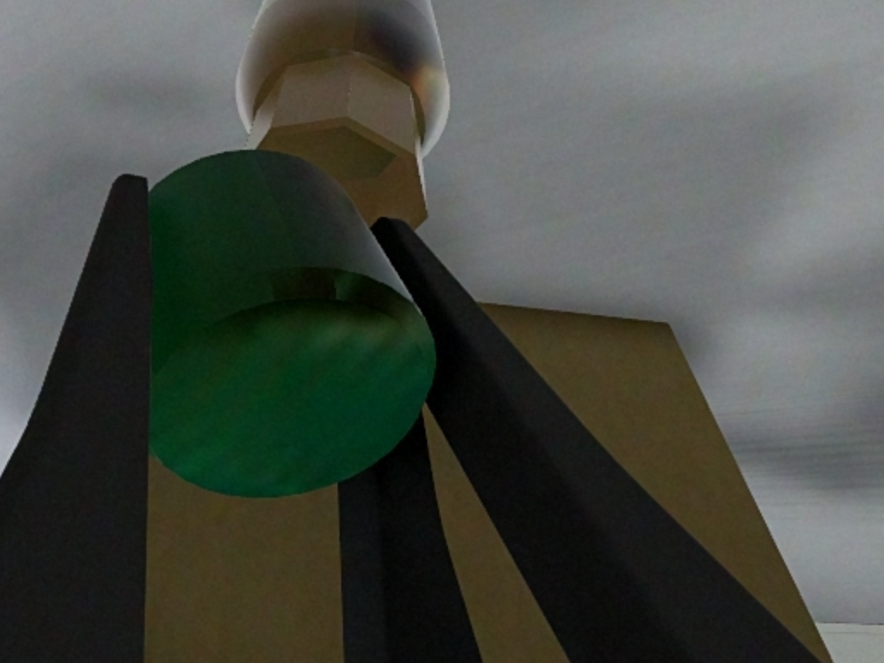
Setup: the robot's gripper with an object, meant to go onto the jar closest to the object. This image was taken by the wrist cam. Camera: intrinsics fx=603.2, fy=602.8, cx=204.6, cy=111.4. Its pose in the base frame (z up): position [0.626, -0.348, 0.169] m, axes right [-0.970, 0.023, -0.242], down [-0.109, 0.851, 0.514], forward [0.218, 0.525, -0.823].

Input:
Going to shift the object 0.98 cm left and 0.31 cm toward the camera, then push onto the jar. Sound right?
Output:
Not yet. That move goes the wrong way. Tilt the object's back end 21° left and 8° away from the camera, pivoting on its leading end. Shift the object 0.98 cm right and 0.31 cm toward the camera. Then slide it straight on.
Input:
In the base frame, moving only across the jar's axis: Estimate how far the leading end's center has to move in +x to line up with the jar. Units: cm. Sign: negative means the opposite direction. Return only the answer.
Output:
-1.00
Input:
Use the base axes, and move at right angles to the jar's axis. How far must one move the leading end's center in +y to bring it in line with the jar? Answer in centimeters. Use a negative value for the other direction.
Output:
-0.22
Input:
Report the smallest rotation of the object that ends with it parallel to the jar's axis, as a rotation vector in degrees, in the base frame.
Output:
[-6, 21, 0]
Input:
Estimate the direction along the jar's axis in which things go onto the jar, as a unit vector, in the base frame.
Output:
[0.00, 0.00, -1.00]
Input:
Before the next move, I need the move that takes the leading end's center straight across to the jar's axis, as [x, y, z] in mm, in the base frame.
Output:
[-10.0, -2.2, 0.0]
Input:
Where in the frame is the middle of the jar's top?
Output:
x=328, y=198
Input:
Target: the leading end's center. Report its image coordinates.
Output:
x=243, y=253
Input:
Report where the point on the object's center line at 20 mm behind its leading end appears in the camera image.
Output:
x=278, y=381
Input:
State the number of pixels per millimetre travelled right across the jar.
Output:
7.3
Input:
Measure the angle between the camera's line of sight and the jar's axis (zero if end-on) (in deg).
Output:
39°
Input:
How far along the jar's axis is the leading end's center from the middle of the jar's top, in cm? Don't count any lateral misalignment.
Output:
1.10 cm
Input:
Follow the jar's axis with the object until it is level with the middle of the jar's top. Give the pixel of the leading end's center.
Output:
x=257, y=200
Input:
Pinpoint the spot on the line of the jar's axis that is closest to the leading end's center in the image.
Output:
x=322, y=254
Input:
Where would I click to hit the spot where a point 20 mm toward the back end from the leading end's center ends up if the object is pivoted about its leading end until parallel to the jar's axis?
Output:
x=206, y=391
